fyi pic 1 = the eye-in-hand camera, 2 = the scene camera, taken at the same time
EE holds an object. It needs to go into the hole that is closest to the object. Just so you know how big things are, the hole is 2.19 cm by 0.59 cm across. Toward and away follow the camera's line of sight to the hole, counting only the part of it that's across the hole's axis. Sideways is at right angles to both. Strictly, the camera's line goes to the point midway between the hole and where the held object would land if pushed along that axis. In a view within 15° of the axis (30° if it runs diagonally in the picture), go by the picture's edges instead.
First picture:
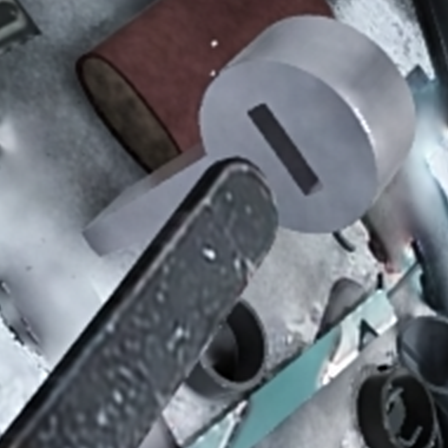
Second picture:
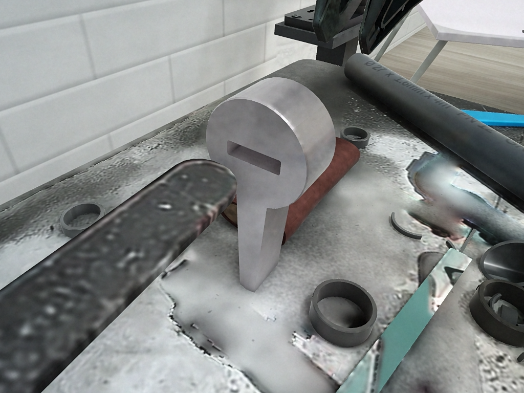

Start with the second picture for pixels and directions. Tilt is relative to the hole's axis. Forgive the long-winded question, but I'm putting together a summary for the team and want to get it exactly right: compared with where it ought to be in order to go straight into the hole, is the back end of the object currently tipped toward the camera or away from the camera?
Toward

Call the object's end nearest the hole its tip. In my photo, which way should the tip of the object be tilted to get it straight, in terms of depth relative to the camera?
Toward the camera

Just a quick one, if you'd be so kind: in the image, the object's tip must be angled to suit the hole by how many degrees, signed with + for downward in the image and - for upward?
+2°

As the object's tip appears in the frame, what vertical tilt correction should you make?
Tip tilted down

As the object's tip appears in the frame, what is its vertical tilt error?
Tip tilted up

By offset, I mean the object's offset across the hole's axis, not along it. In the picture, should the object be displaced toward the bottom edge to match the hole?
Yes

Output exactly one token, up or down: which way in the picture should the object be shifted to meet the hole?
down

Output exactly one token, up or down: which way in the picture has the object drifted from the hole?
up

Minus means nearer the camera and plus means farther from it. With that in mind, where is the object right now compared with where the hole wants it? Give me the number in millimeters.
-2.4 mm

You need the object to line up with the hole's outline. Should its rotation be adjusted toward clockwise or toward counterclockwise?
It should be adjusted toward counterclockwise.

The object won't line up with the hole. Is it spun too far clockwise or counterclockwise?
It's spun 10° too far clockwise.

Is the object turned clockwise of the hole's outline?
Yes.
